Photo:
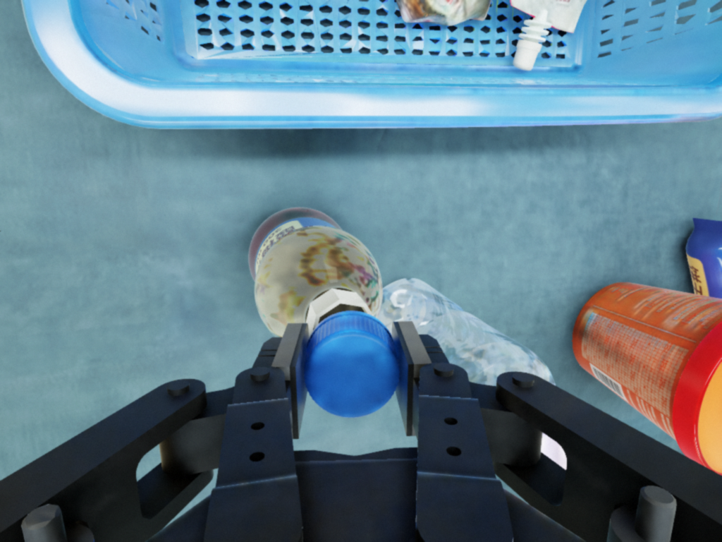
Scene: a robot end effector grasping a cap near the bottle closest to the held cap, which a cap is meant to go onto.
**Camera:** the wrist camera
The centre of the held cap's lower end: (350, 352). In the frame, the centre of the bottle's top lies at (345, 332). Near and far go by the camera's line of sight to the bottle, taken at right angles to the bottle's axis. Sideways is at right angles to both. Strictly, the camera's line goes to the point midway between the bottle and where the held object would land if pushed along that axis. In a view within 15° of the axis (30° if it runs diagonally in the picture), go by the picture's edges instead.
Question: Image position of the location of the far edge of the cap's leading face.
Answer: (370, 388)
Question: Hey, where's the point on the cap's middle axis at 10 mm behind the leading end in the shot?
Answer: (351, 365)
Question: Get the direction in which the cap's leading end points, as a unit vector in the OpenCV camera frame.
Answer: [-0.05, -0.23, 0.97]
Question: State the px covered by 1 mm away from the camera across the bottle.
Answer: 2.6
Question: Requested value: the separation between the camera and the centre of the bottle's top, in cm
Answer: 15.9 cm
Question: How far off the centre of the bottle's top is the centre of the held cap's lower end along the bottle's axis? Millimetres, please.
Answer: 6 mm
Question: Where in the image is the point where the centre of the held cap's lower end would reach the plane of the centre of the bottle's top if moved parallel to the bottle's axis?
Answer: (347, 346)
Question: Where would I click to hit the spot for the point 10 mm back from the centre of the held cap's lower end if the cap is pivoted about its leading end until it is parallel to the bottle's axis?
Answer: (357, 364)
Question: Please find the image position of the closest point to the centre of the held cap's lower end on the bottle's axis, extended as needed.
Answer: (348, 338)
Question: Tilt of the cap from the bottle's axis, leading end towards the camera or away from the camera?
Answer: Away
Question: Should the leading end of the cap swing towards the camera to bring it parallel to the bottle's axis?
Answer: Yes
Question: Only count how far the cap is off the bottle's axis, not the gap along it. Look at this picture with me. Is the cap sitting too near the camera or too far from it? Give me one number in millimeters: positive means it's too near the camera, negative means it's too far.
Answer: -5 mm
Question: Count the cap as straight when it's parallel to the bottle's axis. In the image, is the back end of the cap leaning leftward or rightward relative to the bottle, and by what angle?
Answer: Leftward, 10°
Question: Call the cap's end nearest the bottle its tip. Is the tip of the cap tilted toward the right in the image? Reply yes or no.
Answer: yes
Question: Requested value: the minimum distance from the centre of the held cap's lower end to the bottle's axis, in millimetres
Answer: 5
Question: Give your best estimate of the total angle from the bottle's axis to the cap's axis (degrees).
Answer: 12
